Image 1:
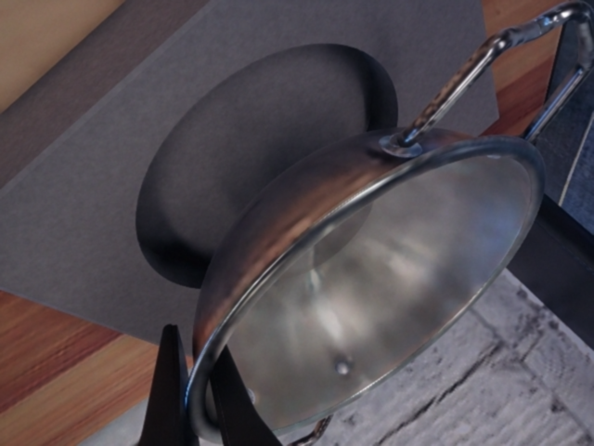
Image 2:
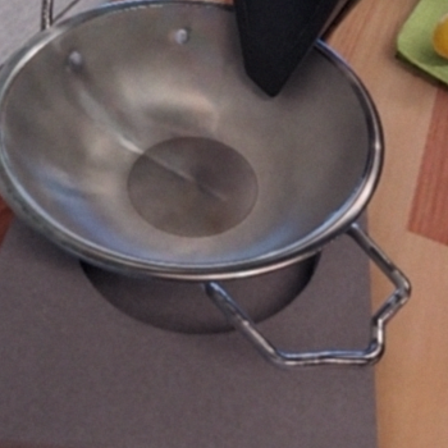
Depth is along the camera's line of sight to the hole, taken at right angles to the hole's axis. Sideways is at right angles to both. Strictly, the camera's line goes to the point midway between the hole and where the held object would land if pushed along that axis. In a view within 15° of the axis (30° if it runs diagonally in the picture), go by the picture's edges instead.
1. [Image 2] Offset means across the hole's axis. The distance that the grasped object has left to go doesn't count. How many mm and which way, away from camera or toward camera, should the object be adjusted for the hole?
0.9 mm toward the camera.
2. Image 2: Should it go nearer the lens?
Yes
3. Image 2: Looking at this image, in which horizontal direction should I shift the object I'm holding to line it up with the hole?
To the right.
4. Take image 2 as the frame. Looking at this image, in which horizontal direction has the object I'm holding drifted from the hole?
To the left.
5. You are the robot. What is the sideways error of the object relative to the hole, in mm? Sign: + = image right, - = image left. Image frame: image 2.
-3.8 mm
